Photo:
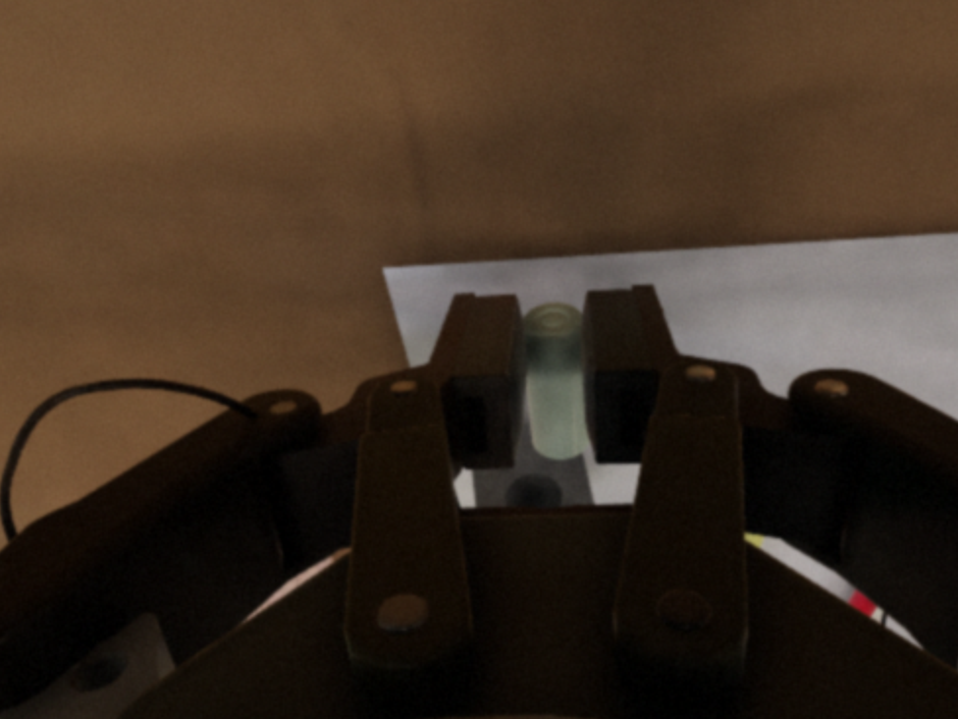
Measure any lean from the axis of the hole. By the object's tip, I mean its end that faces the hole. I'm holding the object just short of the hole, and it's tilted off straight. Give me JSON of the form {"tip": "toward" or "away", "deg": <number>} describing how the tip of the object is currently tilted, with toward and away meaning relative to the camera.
{"tip": "toward", "deg": 7}
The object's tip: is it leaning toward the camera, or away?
toward
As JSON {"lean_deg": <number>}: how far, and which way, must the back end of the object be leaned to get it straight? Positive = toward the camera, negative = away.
{"lean_deg": 7}
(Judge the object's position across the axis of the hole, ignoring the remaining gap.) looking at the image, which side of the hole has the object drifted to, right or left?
right
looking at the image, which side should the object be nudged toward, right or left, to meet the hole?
left
